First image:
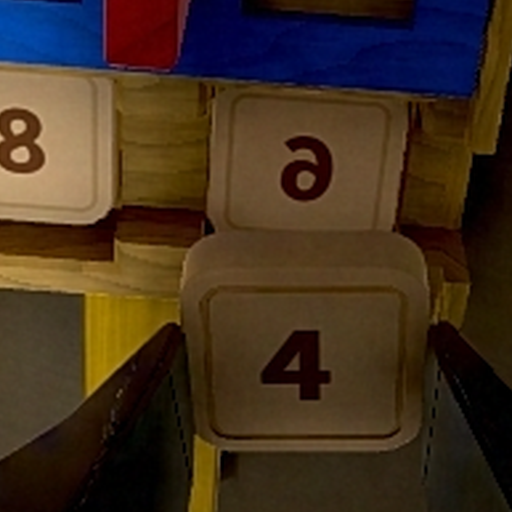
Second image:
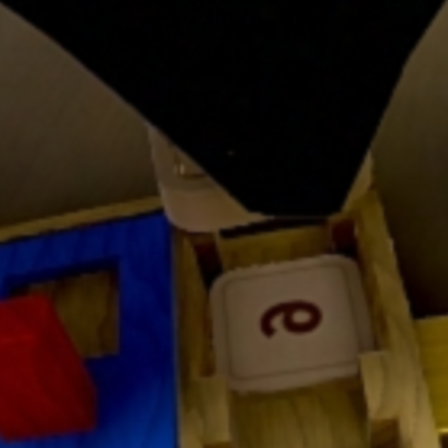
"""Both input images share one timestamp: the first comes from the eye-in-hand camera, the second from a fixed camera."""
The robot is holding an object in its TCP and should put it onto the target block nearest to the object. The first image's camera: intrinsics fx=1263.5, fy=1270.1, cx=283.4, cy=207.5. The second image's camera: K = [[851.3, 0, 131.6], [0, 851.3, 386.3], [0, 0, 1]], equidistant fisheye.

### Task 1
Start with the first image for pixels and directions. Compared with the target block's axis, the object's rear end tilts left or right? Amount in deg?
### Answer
0 degrees

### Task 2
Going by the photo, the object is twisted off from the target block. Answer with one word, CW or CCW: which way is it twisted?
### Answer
CCW

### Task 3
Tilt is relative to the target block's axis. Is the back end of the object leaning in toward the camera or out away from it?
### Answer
away

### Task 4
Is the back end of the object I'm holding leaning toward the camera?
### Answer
No.
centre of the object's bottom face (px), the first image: (305, 324)
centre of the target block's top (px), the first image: (305, 168)
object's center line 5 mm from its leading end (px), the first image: (304, 351)
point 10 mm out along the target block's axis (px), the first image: (305, 204)
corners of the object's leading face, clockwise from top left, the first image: (180, 229), (427, 227), (418, 410), (195, 411)
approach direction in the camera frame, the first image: [0.02, -0.52, 0.85]
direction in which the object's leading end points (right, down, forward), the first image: [0.02, -0.56, 0.83]
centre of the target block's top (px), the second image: (289, 319)
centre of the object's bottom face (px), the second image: (256, 153)
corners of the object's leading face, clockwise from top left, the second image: (148, 117), (327, 81), (381, 200), (171, 242)
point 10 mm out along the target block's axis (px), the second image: (282, 281)
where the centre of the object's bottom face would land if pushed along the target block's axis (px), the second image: (289, 319)
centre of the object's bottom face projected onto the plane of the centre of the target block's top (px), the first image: (305, 167)
